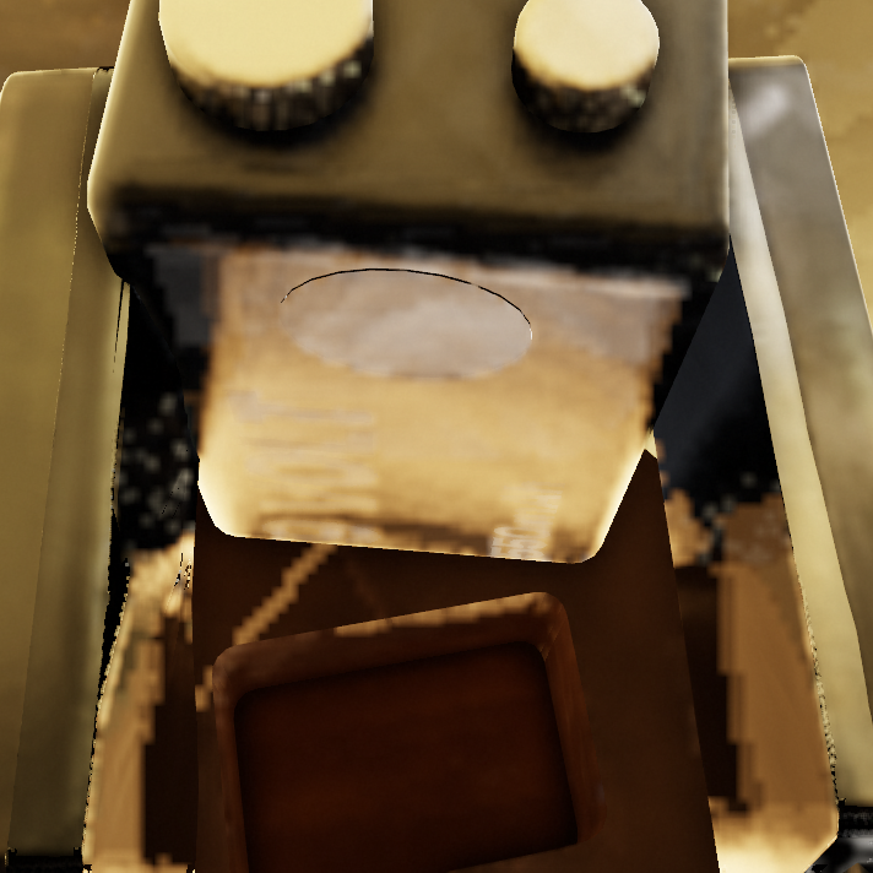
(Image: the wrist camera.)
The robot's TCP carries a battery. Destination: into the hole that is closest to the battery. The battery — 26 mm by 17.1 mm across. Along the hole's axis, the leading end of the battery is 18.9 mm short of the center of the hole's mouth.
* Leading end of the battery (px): [416, 436]
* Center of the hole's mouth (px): [407, 741]
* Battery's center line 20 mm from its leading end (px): [420, 314]
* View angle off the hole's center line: 9°
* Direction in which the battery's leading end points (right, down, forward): [-0.08, 0.46, 0.88]
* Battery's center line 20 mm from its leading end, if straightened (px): [424, 315]
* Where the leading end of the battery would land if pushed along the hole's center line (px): [412, 517]
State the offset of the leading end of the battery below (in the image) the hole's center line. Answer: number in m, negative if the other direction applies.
-0.0174
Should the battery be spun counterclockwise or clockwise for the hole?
Counterclockwise
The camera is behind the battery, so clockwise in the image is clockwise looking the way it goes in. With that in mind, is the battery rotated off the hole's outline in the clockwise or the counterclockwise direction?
It's rotated off in the clockwise direction.
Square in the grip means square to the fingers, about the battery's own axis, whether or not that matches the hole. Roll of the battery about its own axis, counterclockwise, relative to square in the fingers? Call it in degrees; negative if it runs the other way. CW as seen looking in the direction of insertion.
-8
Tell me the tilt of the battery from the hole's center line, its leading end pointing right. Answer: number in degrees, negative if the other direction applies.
1
